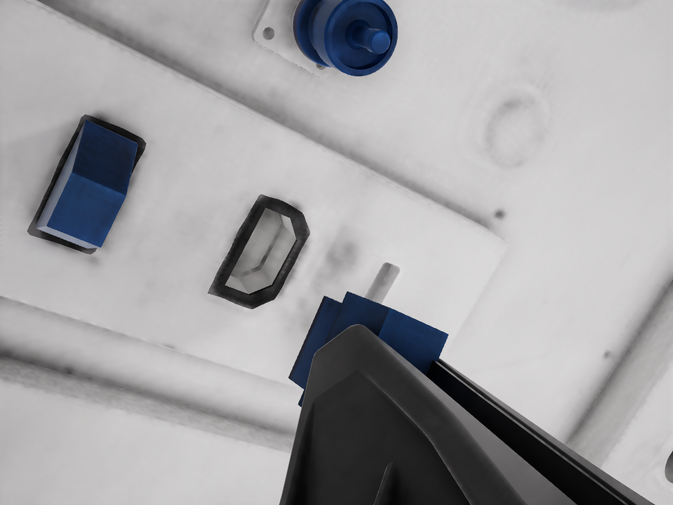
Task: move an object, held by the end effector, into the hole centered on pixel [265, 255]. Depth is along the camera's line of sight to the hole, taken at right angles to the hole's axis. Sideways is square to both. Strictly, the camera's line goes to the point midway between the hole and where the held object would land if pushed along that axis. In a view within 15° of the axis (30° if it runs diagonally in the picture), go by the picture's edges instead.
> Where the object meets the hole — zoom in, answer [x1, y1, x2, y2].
[170, 140, 450, 420]
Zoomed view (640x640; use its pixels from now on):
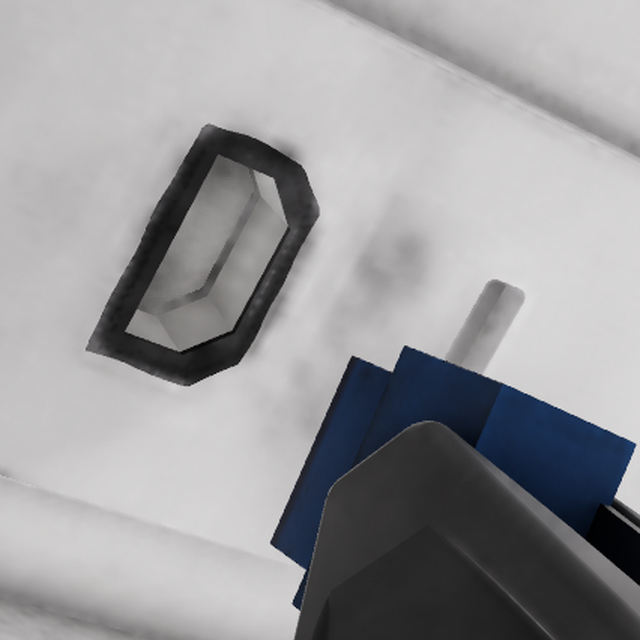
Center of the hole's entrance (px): (216, 262)
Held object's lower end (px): (350, 465)
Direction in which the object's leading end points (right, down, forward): [-0.42, -0.13, 0.90]
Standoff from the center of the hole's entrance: 21 mm
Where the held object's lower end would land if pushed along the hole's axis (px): (269, 356)

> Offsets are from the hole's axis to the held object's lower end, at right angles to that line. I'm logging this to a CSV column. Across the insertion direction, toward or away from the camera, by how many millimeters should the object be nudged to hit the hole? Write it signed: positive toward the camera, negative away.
11

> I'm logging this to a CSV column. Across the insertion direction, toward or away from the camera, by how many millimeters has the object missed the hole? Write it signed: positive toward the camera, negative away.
-11

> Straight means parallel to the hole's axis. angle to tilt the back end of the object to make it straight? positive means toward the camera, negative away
-10°

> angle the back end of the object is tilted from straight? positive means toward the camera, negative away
+10°

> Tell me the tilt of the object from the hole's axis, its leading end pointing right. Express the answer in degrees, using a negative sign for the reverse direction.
-11

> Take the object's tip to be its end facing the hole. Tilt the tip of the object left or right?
Right
